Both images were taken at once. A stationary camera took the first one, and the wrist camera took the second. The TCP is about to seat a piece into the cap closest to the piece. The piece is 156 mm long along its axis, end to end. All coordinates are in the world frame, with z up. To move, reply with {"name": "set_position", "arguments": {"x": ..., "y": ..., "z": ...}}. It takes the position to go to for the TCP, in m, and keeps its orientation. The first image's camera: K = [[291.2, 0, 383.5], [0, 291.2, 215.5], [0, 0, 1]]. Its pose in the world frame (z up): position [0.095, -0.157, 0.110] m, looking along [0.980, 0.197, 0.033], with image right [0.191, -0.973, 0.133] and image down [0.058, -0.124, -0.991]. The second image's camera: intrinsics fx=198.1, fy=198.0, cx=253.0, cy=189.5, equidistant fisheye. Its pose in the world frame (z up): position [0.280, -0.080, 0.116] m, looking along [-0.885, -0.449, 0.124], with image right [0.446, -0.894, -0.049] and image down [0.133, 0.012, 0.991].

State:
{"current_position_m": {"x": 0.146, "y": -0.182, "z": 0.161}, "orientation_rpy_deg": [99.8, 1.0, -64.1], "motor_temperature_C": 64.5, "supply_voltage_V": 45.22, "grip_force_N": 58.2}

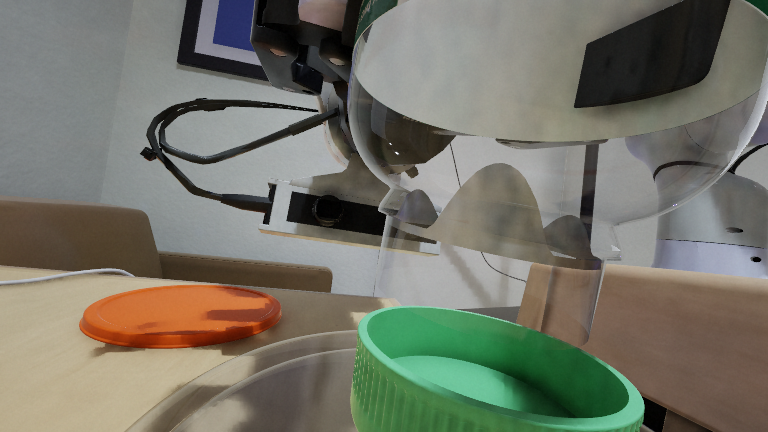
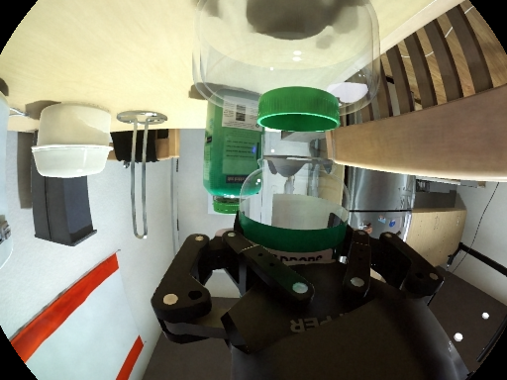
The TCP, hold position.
{"name": "set_position", "arguments": {"x": 0.146, "y": -0.182, "z": 0.161}}
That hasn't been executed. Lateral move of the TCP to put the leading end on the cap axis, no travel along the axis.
{"name": "set_position", "arguments": {"x": 0.142, "y": -0.185, "z": 0.161}}
